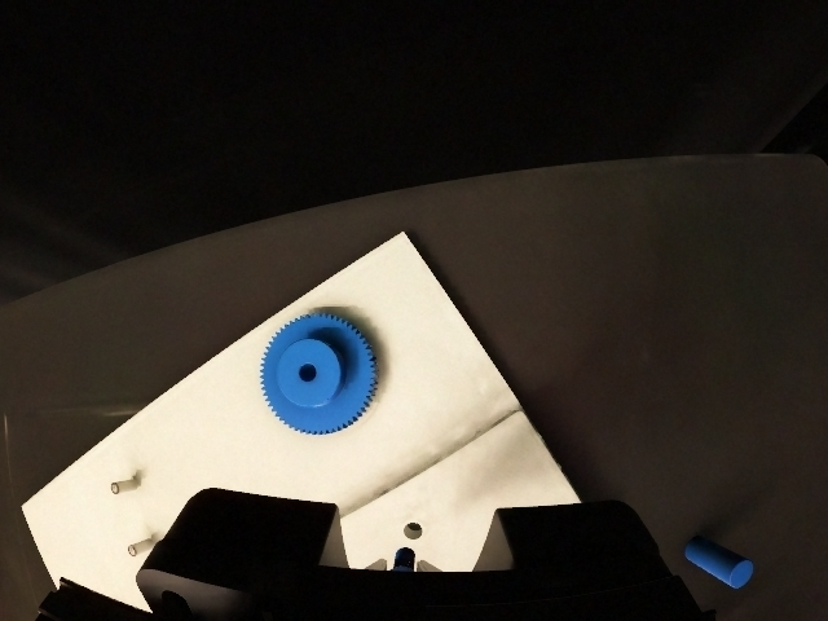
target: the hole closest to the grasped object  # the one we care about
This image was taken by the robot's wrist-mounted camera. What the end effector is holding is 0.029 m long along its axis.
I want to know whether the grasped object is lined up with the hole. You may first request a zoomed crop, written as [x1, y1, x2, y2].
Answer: [360, 490, 490, 620]
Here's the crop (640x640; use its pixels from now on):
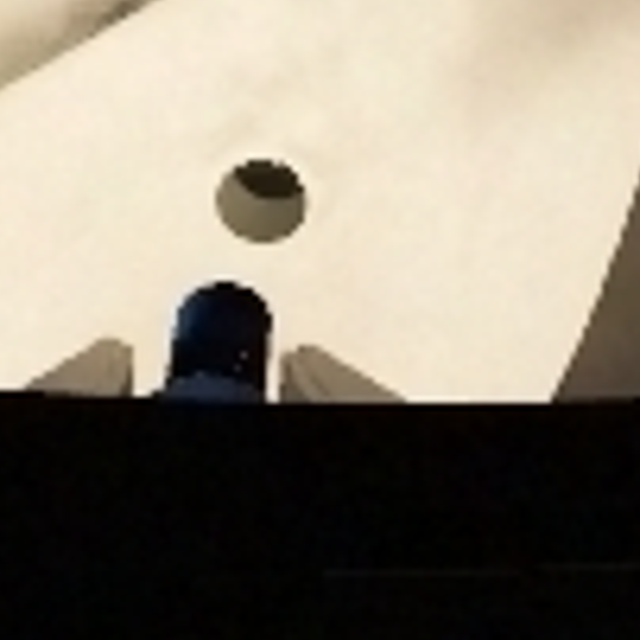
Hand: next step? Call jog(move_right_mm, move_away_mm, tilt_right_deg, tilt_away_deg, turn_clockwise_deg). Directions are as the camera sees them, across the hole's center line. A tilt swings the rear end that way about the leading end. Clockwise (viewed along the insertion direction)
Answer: jog(0.1, -1.7, -4, -6, 0)
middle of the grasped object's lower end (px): x=224, y=319
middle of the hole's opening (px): x=261, y=201
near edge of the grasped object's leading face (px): x=237, y=280
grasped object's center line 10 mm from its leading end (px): x=217, y=376
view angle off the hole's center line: 19 degrees
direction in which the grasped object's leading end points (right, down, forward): [0.04, 0.08, 1.00]
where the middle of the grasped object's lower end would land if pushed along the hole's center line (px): x=256, y=216
